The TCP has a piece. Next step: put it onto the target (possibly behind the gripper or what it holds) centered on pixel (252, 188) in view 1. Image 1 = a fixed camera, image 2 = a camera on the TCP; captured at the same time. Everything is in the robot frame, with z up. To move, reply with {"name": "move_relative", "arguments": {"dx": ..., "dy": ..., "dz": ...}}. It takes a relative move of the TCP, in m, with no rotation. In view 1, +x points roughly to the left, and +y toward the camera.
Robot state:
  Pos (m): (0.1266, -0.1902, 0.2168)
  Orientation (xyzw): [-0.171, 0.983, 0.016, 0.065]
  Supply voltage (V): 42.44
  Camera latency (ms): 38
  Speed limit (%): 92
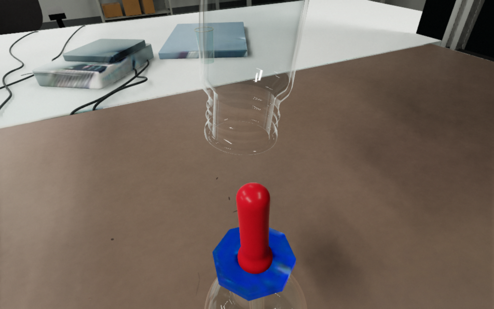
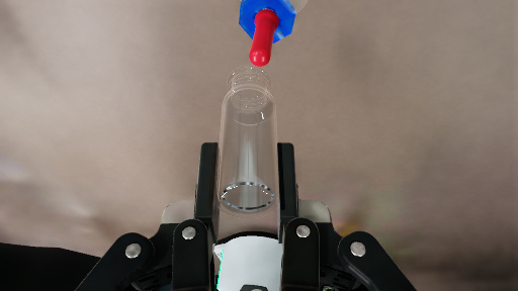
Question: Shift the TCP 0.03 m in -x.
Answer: {"name": "move_relative", "arguments": {"dx": -0.0300, "dy": 0.0000, "dz": 0.0000}}
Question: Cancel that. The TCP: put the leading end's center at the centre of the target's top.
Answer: {"name": "move_relative", "arguments": {"dx": -0.0032, "dy": 0.0021, "dz": -0.0213}}
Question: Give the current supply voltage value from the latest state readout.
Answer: 42.44 V
